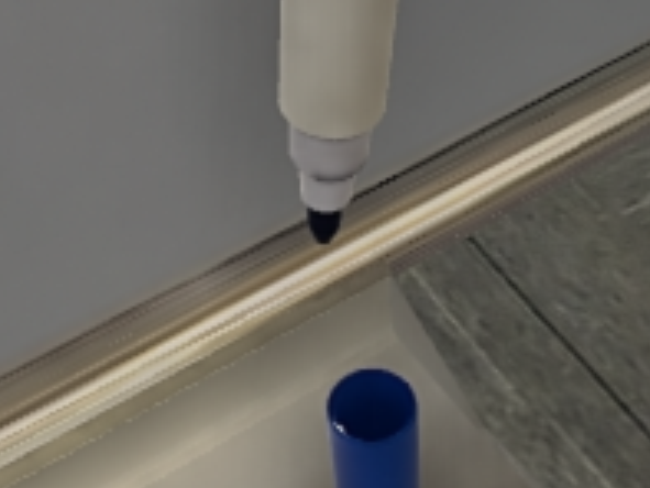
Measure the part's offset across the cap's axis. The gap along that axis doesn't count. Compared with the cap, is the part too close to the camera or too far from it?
Too far

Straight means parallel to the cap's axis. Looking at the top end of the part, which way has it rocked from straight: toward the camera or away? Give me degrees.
Away from the camera, 2°

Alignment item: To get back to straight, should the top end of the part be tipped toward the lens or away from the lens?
The top end should be tipped 2° toward the lens.

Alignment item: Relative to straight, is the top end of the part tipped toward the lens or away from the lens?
The top end is tipped 2° away from the lens.

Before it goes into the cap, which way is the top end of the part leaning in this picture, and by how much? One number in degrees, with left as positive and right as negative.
-6°

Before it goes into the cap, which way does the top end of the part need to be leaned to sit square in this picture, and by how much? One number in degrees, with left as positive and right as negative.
6°

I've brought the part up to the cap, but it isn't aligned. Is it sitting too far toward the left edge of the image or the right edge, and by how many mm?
The left edge, 4.2 mm
